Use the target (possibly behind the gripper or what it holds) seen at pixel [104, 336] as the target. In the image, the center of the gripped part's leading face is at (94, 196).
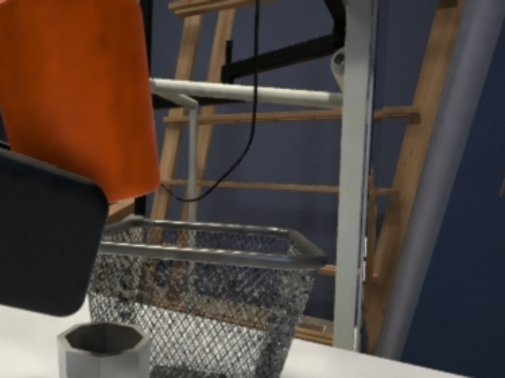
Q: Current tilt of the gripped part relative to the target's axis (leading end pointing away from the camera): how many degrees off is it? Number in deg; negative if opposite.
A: 5
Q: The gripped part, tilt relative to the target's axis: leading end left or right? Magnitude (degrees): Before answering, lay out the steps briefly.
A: Leading end at (94, 196)
20 mm back along its center line: (70, 65)
If it were straight, that would be at (93, 67)
The difference has a component of 23.1 px left
At about 6.36 px/mm, that's 23.1 / 6.36 = 3.6 mm
Its top leans asin(3.6 / 20) = 10° that way, so its leading end points right
=> 10 deg right
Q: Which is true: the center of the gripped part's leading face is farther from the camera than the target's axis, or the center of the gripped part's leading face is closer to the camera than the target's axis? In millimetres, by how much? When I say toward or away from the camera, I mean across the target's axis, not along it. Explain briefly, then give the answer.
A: Leading end at (94, 196), target at (104, 336)
Gap along the axis ≈ 27.4 mm
Pushed straight on, it lands at (96, 335)
Its miss has a component of 0.9 px farther from the camera
Scale that way ≈ 1.86 px/mm
Offset = 0.9 / 1.86 = 0.5 mm
=> 0.5 mm farther
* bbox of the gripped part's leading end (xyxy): [26, 184, 160, 211]
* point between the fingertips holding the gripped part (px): (91, 233)
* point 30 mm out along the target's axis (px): (104, 181)
